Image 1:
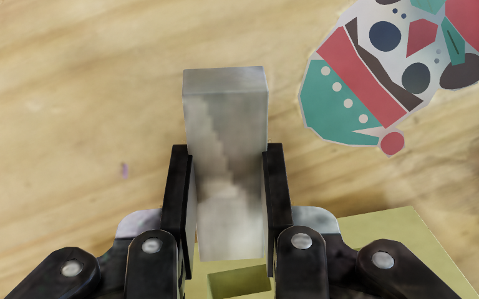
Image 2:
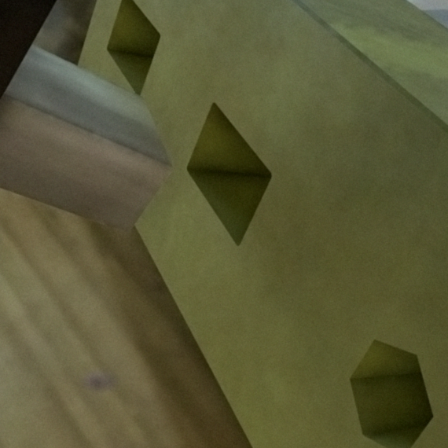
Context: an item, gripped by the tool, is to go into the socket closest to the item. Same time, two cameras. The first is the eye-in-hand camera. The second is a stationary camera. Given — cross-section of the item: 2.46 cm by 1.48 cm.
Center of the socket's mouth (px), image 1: x=238, y=281
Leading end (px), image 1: x=231, y=245
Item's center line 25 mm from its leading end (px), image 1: x=229, y=200
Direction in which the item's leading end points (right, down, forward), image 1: [0.01, 0.78, 0.63]
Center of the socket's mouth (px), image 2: x=225, y=171
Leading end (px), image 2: x=136, y=162
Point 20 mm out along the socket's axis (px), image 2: x=130, y=162
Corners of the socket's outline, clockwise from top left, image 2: x=213, y=100, x=272, y=174, x=238, y=247, x=186, y=168
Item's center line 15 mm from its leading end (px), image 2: x=61, y=130
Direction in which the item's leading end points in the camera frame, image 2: [0.78, 0.32, 0.54]
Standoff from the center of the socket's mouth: 18.7 mm
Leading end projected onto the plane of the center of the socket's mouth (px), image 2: x=225, y=170
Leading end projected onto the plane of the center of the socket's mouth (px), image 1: x=238, y=282

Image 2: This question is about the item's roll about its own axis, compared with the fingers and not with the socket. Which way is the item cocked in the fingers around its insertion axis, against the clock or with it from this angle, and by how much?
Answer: Against the clock, 3°

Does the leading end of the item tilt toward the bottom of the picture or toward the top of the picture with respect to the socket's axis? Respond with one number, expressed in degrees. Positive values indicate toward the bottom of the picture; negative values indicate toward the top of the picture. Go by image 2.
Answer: 15

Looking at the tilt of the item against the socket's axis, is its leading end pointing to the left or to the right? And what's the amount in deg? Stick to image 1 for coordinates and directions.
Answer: 6 deg left

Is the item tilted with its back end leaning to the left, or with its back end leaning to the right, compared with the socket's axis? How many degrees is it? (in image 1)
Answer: 6 deg right
